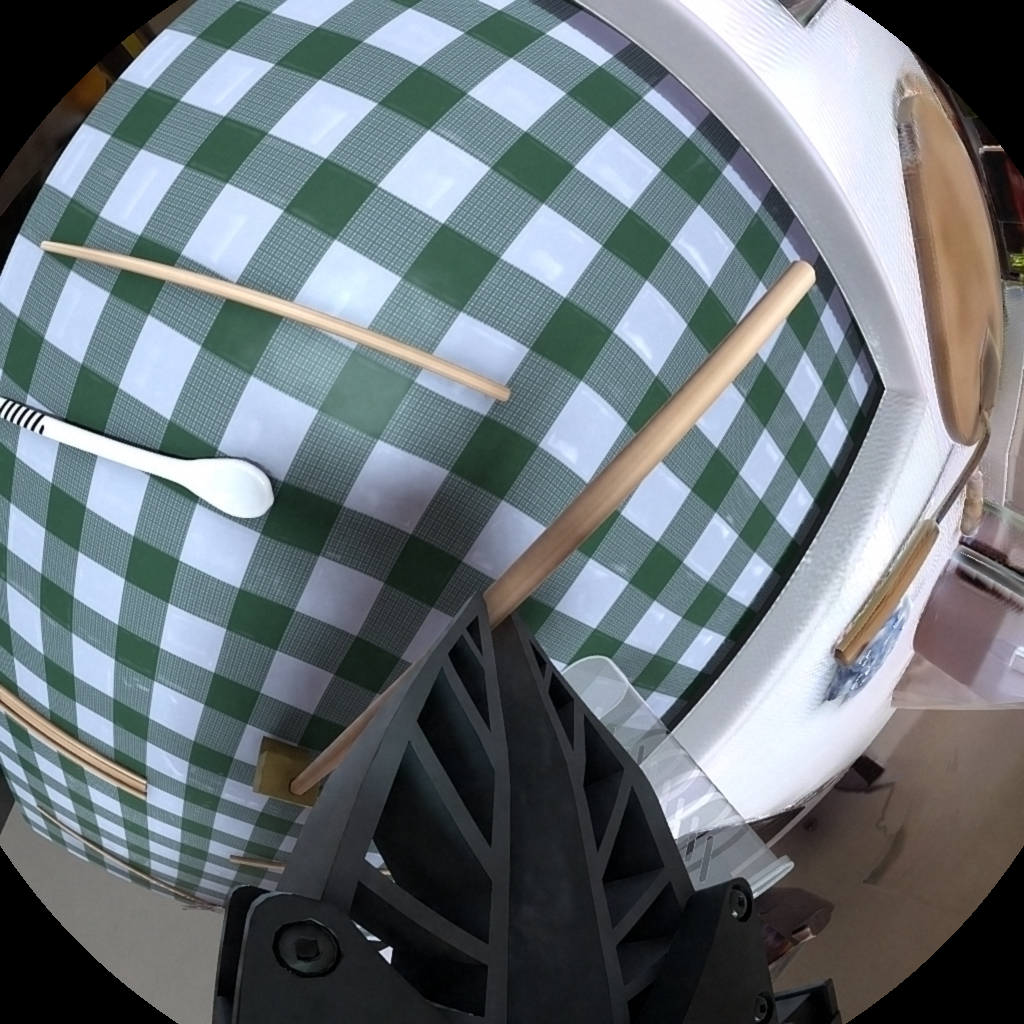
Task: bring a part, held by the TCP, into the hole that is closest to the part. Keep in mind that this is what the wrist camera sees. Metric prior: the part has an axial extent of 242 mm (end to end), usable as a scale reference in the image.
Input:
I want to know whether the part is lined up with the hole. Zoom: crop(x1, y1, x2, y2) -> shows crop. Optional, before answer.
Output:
crop(250, 750, 350, 850)
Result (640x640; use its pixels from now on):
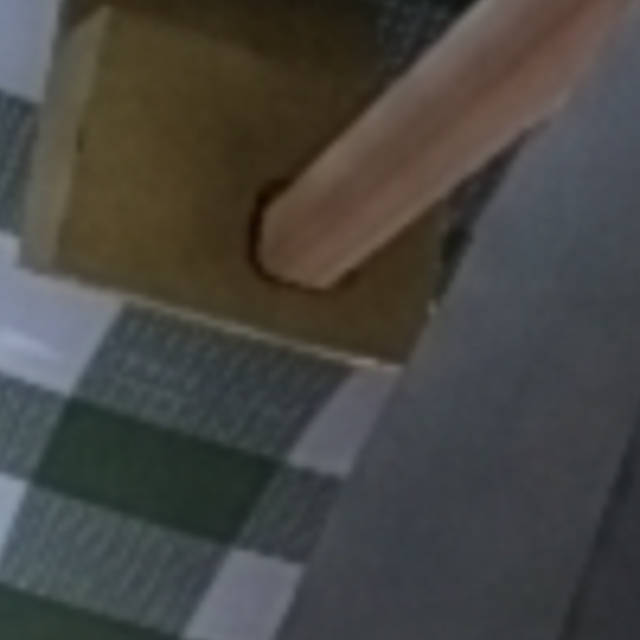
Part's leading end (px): [296, 248]
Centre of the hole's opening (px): [306, 237]
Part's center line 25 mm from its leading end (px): [371, 182]
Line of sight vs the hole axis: 10 deg
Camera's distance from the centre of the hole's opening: 22.4 cm
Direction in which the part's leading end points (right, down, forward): [-0.59, 0.68, 0.43]
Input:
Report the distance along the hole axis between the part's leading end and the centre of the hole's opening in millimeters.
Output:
Can't tell exactly when looking along the axis: probably 0 to 10 mm. A look from the side would help.
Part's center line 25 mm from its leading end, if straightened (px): [358, 247]
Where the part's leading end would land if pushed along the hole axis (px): [289, 248]
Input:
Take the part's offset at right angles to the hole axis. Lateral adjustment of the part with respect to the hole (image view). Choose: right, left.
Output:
Right
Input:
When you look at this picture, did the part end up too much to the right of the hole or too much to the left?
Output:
left
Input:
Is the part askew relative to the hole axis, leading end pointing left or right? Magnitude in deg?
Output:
1 deg left
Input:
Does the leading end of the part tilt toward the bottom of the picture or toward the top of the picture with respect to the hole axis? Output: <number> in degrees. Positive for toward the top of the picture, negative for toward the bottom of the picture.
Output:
-11
